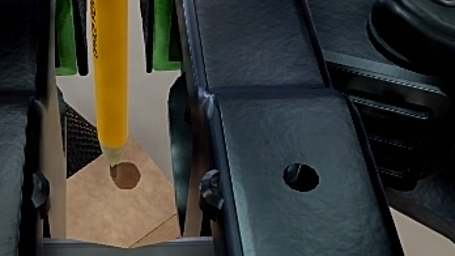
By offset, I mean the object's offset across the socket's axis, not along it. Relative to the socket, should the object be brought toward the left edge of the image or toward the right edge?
It should be brought toward the right edge.

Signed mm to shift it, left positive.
-3.4 mm

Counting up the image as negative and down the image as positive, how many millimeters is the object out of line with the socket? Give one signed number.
+1.6 mm

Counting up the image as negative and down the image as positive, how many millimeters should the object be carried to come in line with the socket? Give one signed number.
-1.6 mm

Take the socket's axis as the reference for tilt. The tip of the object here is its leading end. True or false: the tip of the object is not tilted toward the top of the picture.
True

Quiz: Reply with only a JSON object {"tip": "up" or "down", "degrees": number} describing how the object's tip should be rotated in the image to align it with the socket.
{"tip": "up", "degrees": 9}
